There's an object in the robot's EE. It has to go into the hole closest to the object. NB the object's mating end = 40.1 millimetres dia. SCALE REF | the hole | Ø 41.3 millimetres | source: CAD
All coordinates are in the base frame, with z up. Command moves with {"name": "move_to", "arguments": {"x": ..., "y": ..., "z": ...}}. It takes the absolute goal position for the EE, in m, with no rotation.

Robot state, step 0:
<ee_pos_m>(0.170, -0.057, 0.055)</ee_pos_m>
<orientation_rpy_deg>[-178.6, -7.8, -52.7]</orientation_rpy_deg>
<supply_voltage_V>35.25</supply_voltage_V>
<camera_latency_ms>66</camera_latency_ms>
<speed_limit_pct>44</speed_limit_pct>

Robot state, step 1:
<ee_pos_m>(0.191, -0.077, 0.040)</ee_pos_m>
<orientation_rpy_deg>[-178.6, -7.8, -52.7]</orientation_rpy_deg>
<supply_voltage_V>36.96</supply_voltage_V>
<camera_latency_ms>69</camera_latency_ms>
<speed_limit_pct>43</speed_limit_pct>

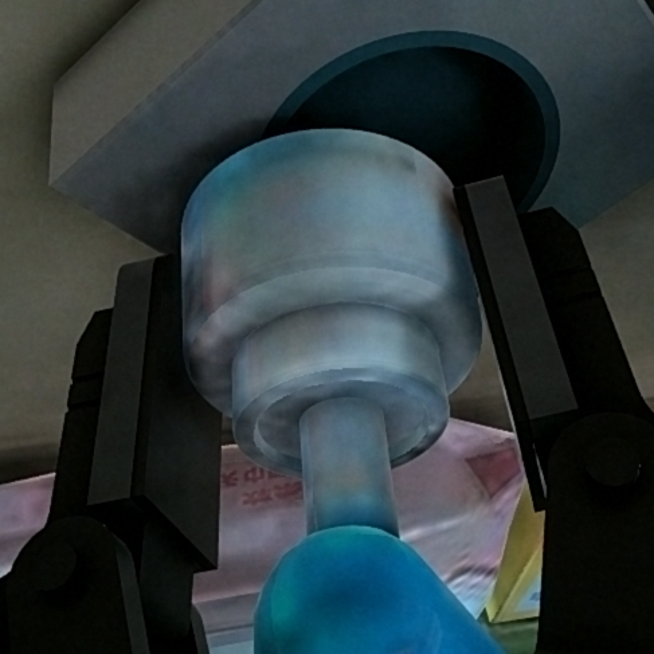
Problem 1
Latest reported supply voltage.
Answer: 36.96 V
